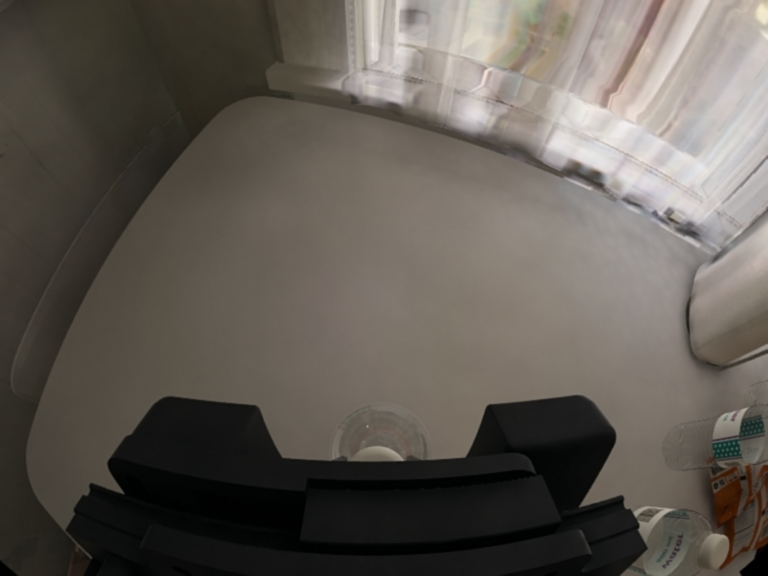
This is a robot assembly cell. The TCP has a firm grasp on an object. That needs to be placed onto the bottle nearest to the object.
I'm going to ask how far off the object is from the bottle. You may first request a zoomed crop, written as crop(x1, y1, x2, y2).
crop(290, 410, 420, 540)
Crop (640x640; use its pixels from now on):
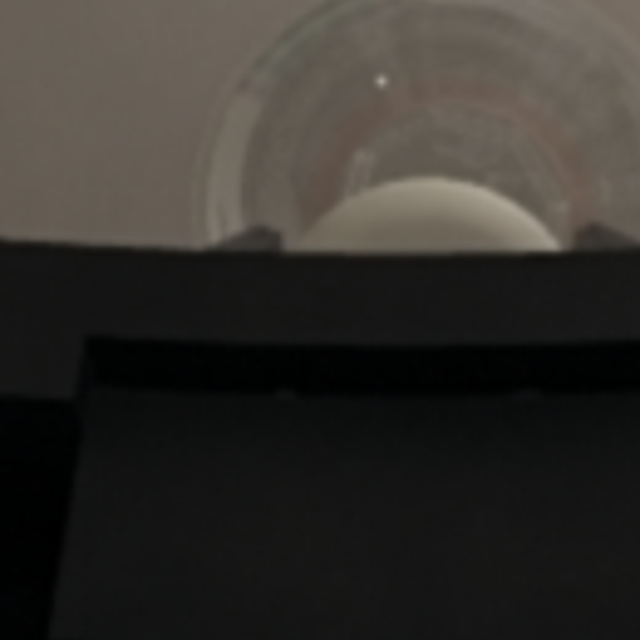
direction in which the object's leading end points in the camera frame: [-0.02, 0.44, 0.90]
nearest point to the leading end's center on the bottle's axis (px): (452, 225)
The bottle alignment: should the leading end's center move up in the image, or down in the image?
up
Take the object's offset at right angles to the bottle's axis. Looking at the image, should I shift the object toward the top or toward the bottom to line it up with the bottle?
Shift it toward the top of the image.
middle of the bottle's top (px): (451, 222)
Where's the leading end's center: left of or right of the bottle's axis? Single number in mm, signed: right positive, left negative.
-2.3
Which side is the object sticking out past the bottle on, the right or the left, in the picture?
left
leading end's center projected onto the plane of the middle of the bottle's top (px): (428, 316)
